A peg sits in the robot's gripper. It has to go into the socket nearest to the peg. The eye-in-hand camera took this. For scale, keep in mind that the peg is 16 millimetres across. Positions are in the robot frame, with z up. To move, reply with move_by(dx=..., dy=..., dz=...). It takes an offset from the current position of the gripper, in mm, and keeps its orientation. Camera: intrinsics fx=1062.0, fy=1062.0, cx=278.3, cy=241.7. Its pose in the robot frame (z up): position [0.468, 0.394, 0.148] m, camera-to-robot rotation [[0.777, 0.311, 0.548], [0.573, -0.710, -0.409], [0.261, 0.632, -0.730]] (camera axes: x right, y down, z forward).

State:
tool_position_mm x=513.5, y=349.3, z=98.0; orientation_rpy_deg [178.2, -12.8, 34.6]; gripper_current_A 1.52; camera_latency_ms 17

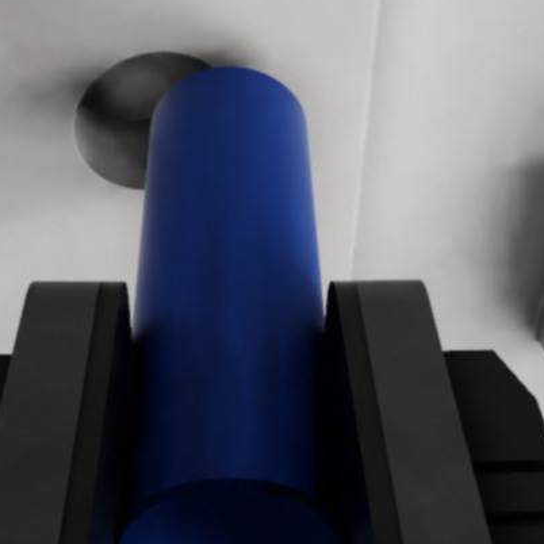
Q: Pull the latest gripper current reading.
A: 1.52 A

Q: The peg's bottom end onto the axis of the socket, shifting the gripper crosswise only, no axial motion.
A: move_by(dx=-5.6, dy=-4.2, dz=0.0)
